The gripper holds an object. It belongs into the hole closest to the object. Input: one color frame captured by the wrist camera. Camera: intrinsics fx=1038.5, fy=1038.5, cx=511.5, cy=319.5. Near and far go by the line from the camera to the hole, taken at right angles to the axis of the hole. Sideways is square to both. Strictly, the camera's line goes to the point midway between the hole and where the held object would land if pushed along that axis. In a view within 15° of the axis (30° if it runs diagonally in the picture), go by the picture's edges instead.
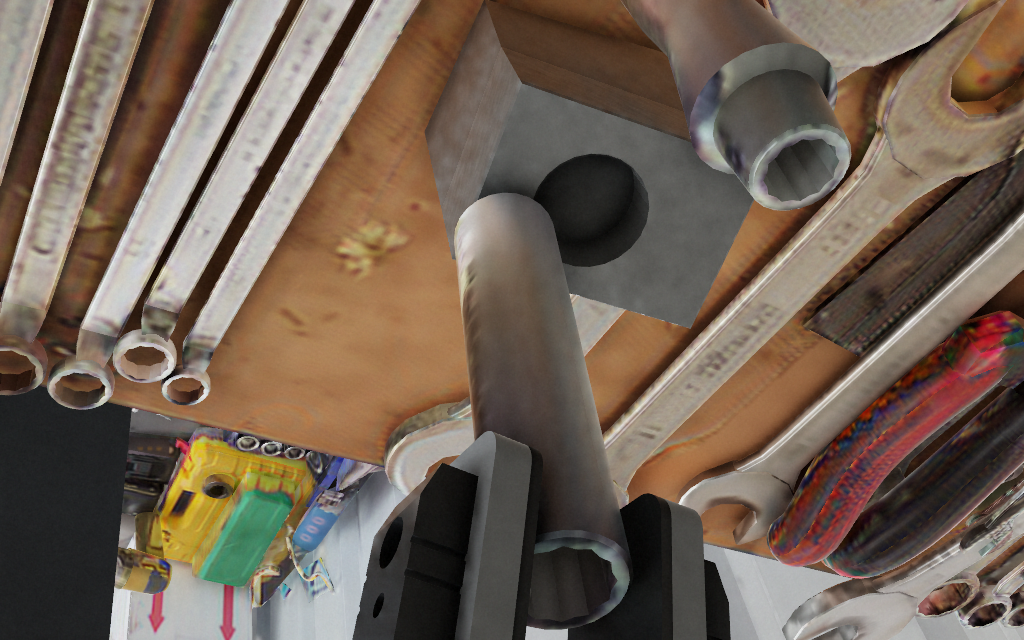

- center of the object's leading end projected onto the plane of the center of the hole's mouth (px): [503, 234]
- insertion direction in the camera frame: [-0.14, -0.45, 0.88]
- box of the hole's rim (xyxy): [530, 153, 649, 266]
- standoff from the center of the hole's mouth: 0.0015 m
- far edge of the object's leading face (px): [523, 276]
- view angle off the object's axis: 30.3 degrees
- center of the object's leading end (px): [504, 237]
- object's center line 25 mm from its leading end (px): [516, 309]

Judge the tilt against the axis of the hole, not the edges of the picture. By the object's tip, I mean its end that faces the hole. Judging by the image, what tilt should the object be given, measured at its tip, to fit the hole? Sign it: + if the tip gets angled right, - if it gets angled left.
-5.2°
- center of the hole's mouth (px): [590, 211]

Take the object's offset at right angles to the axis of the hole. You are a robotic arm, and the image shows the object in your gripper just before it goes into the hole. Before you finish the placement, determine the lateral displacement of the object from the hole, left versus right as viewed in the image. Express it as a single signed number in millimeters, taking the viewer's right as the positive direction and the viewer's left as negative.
-17.3 mm

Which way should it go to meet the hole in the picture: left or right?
Right

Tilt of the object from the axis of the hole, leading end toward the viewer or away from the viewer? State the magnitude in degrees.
5.5 degrees toward

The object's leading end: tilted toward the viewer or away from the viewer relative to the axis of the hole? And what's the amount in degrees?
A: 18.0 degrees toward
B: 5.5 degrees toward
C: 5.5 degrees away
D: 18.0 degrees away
B
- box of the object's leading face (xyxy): [453, 192, 554, 280]
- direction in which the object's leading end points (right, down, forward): [-0.09, -0.56, 0.82]
